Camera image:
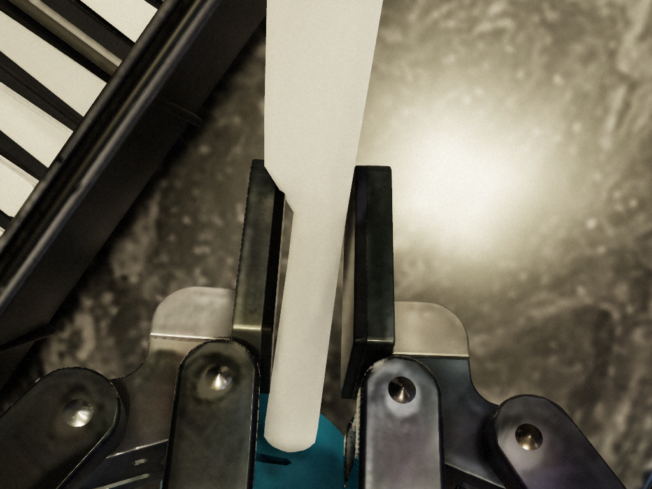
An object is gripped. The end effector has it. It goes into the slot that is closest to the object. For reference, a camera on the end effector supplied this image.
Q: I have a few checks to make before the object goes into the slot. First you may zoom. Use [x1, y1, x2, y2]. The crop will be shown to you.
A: [170, 269, 390, 489]
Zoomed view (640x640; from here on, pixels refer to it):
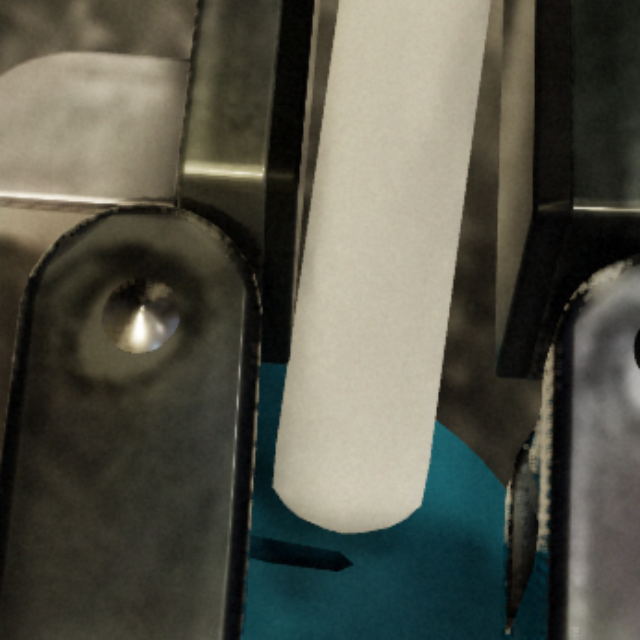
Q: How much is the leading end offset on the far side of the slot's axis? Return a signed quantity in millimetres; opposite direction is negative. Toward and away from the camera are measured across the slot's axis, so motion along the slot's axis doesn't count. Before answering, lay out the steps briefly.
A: Leading end at (344, 525), slot at (273, 551)
Gap along the axis ≈ 1.0 mm
Pushed straight in, it lands at (342, 534)
Its miss has a component of 34.9 px further from the camera
Scale that way ≈ 8.88 px/mm
Offset = 34.9 / 8.88 = 3.9 mm
Answer: +3.9
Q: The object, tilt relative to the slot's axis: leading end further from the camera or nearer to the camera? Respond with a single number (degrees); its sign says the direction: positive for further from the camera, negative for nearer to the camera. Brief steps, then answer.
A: Leading end at (344, 525)
50 mm back along its center line: (379, 148)
If it were straight, that would be at (476, 53)
The difference has a component of 96.5 px nearer to the camera
At about 7.95 px/mm, that's 96.5 / 7.95 = 12.1 mm
Its rear end leans asin(12.1 / 50) = 14° that way, so its leading end points further from the camera
Answer: +14
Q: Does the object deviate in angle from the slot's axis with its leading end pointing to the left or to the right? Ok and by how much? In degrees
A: 6 degrees right
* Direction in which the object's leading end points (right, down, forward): [-0.08, 0.72, 0.69]
